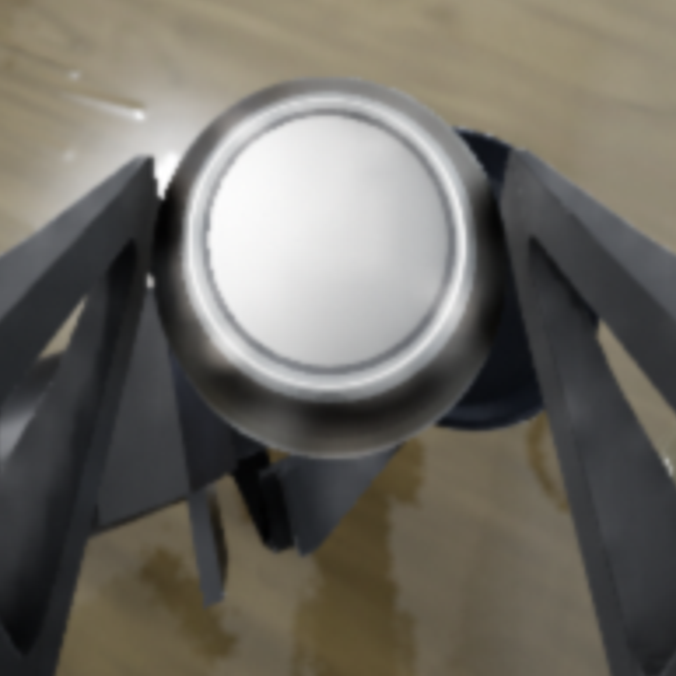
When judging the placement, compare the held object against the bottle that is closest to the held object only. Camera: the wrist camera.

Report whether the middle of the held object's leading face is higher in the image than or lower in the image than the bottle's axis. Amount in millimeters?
0.0 mm
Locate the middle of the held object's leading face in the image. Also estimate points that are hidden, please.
(327, 242)
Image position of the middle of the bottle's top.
(454, 258)
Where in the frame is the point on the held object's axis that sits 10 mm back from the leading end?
(327, 230)
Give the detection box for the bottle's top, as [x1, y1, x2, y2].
[315, 125, 602, 431]
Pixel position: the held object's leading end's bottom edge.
(331, 458)
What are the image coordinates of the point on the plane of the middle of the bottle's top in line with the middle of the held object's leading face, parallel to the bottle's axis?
(330, 260)
